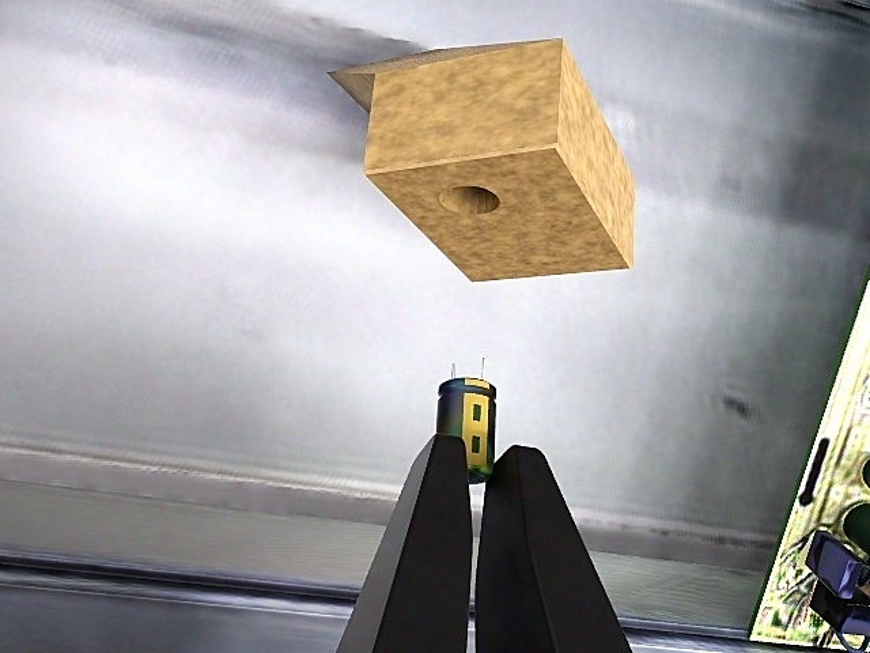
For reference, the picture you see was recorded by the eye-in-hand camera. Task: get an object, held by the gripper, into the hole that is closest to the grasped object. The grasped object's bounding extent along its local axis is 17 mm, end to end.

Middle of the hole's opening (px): (469, 200)
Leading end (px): (468, 360)
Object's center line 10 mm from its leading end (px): (465, 426)
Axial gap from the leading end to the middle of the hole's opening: 29.9 mm
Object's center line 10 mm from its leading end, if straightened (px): (463, 428)
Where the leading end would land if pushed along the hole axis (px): (483, 176)
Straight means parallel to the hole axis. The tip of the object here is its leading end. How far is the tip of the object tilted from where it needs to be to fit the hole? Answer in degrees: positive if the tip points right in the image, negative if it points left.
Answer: -1.7°
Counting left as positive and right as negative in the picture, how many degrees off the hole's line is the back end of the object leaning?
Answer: -1.7°
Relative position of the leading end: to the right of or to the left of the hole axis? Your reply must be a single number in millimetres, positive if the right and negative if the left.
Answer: +1.9
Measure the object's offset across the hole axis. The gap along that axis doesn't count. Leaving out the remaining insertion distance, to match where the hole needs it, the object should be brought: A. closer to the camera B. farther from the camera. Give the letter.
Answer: B
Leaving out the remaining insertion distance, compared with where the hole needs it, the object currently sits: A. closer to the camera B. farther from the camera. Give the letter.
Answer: A
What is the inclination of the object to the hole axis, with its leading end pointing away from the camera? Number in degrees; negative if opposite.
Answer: +6.1
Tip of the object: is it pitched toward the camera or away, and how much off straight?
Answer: Away, 6.1°
